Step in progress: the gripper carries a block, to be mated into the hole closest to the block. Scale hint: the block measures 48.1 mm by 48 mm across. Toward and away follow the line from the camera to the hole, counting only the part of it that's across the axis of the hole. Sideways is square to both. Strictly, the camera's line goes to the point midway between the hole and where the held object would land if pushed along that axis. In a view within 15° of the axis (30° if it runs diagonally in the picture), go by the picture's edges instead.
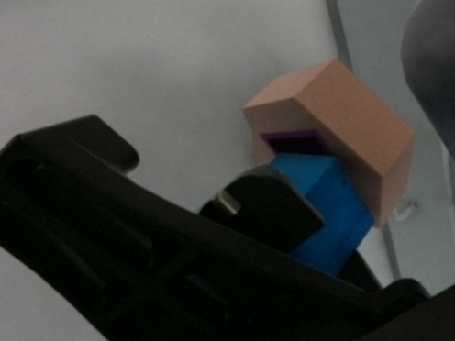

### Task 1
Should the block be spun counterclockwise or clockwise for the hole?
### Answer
Counterclockwise
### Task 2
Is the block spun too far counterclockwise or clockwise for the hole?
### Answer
Clockwise
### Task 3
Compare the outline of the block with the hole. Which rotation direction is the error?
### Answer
Clockwise
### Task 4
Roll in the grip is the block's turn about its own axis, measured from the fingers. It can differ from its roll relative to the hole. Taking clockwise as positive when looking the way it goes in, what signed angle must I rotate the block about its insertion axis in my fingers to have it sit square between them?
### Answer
-14.0°
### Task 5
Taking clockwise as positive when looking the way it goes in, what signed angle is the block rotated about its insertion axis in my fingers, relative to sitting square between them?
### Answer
14.0°
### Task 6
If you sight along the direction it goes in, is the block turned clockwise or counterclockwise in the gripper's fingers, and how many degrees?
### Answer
Clockwise, 14.0 degrees
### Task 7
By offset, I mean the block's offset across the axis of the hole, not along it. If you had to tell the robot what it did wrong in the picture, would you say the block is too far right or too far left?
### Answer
I'd say it's too far right.
